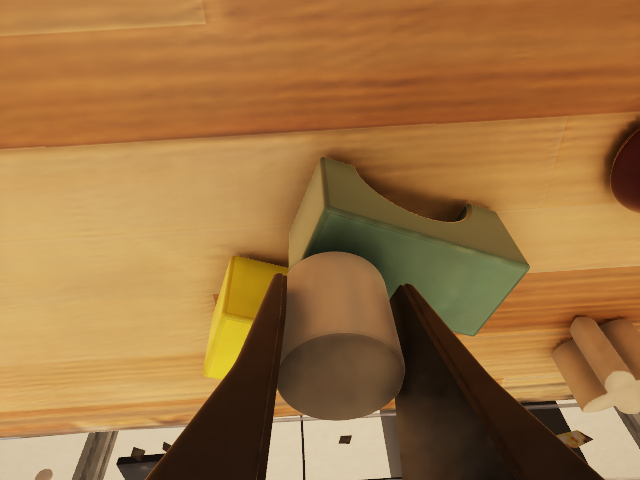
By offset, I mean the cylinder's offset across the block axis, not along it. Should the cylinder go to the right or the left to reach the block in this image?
The right
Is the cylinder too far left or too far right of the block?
left
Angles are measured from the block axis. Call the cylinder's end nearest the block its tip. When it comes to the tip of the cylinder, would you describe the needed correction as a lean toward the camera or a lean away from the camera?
Toward
